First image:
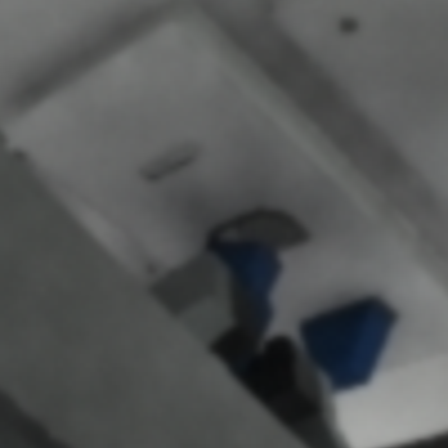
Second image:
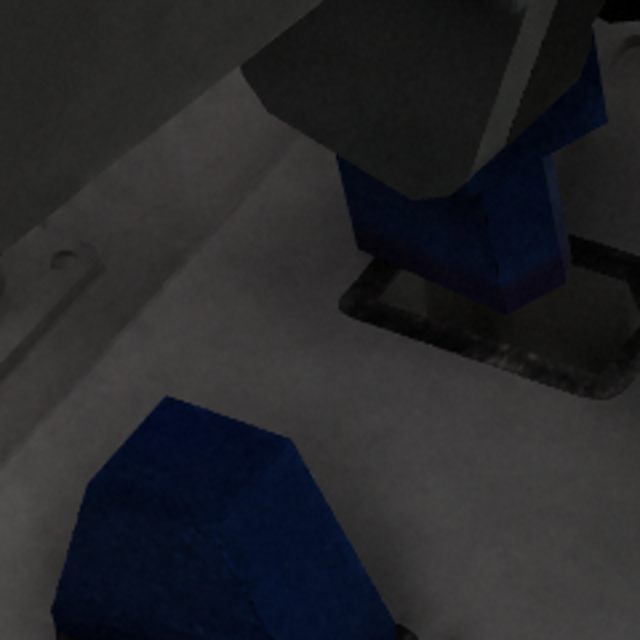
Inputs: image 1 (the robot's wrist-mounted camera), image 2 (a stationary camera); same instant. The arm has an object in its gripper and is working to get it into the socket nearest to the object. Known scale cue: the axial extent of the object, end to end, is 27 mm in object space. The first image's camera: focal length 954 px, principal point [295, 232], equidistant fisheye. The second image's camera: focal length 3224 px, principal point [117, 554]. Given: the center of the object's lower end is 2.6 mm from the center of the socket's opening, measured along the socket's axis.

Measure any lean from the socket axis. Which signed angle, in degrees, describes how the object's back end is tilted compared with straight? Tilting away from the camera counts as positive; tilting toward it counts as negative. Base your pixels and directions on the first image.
+2.0°
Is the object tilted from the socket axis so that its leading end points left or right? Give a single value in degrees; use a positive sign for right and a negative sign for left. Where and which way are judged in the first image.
+14.2
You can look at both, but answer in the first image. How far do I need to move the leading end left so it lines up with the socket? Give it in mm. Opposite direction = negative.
-2.1
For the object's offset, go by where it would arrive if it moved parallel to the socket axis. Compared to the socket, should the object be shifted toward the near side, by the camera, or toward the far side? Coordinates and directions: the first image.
Toward the near side, 2.6 mm.
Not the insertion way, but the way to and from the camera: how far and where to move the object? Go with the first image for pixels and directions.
2.6 mm closer to the camera
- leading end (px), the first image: [241, 252]
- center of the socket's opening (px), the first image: [253, 237]
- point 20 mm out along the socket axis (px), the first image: [242, 312]
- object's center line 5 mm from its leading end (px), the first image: [233, 269]
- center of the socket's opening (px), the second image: [518, 295]
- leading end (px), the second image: [473, 258]
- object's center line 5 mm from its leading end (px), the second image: [460, 198]
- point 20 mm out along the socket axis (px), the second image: [495, 79]
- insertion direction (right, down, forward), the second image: [0.17, 0.68, 0.72]
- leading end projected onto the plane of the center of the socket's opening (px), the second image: [476, 285]
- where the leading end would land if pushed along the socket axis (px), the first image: [243, 243]
